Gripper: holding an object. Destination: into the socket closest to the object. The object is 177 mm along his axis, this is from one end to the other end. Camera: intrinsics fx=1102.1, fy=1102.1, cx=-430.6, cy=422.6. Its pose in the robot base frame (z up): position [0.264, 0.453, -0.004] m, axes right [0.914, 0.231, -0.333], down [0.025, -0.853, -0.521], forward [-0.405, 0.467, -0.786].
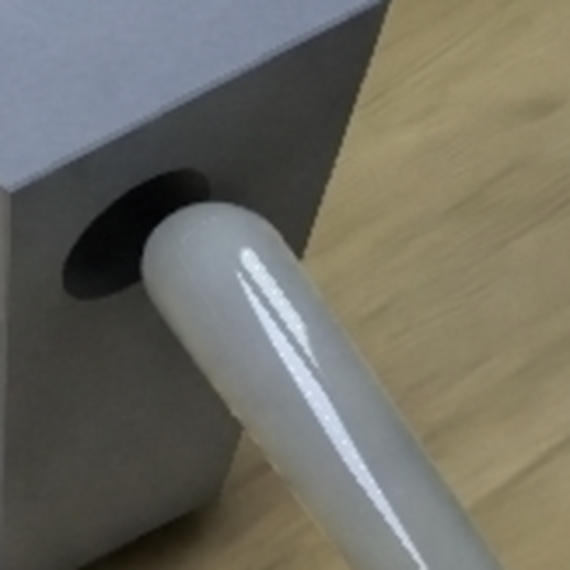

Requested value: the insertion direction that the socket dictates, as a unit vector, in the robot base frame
[-0.59, 0.81, 0.00]
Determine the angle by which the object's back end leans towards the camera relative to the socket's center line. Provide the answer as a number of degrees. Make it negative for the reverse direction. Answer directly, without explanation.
3.9
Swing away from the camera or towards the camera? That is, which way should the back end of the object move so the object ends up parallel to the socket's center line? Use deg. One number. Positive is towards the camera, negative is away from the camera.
-3.9
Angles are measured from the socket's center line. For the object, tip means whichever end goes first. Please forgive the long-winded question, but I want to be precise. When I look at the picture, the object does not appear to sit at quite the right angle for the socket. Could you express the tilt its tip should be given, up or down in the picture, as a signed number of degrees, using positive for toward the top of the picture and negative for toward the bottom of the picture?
-10.8°
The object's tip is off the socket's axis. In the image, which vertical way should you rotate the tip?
Down
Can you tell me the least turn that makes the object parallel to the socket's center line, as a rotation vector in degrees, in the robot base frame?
[-2, -1, 11]
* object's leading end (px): (178, 218)
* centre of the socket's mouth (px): (135, 237)
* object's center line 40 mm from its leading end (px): (397, 526)
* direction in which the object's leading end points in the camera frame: [-0.18, -0.80, 0.57]
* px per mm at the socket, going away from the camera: 4.4
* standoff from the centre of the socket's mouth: 2.5 mm
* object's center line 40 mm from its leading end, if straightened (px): (489, 484)
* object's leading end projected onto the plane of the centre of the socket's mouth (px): (163, 205)
